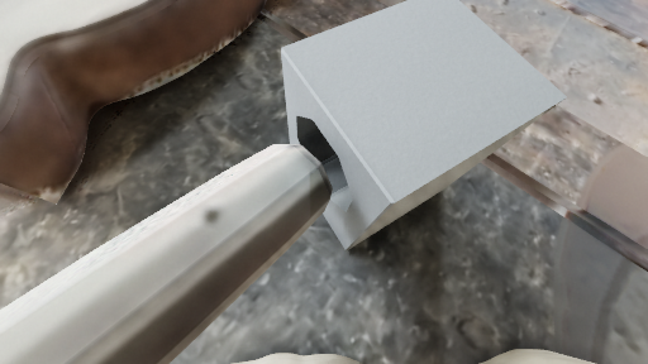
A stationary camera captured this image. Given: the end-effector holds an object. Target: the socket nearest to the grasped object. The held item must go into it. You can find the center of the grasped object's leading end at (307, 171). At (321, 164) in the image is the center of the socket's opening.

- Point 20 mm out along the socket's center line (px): (260, 196)
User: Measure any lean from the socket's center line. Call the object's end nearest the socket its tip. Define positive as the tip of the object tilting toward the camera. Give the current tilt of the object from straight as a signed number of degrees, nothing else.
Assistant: -16
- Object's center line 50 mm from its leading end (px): (128, 310)
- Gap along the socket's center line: 5.2 mm
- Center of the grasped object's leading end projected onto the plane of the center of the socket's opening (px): (323, 163)
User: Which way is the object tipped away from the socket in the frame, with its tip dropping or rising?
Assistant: rising
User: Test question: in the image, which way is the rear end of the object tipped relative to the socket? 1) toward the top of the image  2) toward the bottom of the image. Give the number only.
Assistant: 2
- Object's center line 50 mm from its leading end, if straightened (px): (126, 266)
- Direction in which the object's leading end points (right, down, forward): [0.67, -0.56, 0.49]
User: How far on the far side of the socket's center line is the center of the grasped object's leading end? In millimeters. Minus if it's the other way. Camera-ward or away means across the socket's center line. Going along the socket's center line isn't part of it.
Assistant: -2.0
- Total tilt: 18°
